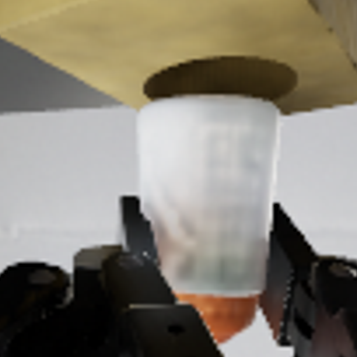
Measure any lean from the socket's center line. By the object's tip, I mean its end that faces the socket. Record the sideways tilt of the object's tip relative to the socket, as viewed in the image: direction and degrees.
Right, 3°
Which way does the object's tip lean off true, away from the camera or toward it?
Toward
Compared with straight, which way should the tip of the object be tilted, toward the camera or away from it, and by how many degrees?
Away from the camera, 8°
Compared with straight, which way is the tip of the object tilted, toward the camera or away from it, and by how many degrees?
Toward the camera, 8°
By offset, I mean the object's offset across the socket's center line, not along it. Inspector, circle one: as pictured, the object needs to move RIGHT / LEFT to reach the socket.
Right
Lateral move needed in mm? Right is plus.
2.6 mm
